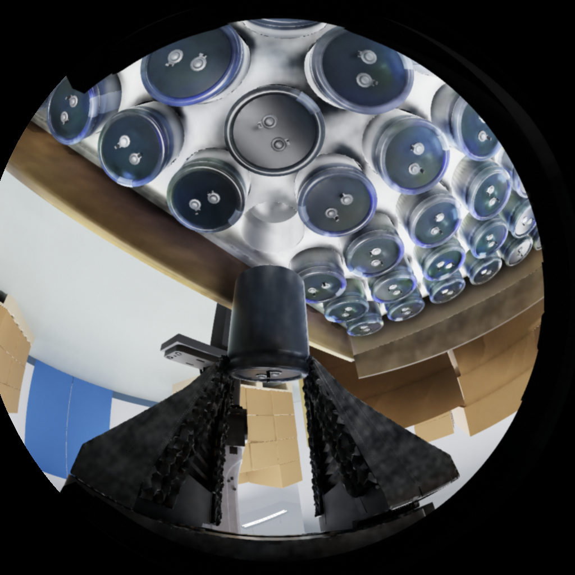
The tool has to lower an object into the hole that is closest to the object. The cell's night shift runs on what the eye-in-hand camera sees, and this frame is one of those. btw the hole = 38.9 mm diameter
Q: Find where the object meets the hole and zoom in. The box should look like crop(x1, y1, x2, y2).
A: crop(110, 110, 440, 440)
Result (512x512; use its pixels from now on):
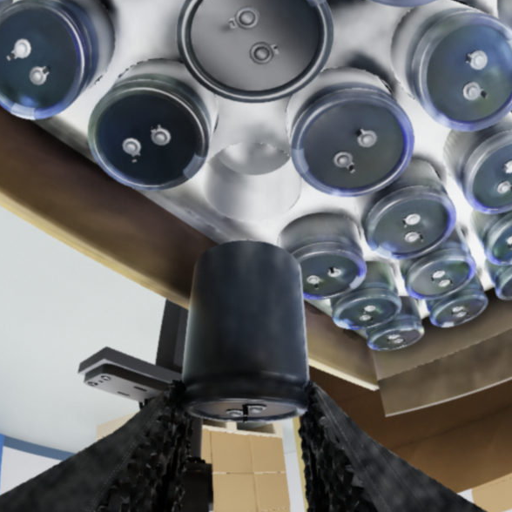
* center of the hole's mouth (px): (251, 186)
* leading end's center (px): (247, 272)
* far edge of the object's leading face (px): (246, 298)
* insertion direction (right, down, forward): [-0.02, -0.81, 0.59]
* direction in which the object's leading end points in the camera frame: [-0.03, -0.83, 0.56]
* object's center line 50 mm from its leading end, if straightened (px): (244, 412)
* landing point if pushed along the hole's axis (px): (250, 212)
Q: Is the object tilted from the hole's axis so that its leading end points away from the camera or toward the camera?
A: toward
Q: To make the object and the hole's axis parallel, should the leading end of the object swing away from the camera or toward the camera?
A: away
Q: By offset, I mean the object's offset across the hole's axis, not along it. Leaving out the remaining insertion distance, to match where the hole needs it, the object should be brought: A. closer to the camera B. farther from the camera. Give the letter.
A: A
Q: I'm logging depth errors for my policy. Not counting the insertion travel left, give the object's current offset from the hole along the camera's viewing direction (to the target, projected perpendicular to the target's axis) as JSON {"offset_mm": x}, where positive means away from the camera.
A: {"offset_mm": 14.2}
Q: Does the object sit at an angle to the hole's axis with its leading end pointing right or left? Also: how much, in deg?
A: 0 degrees
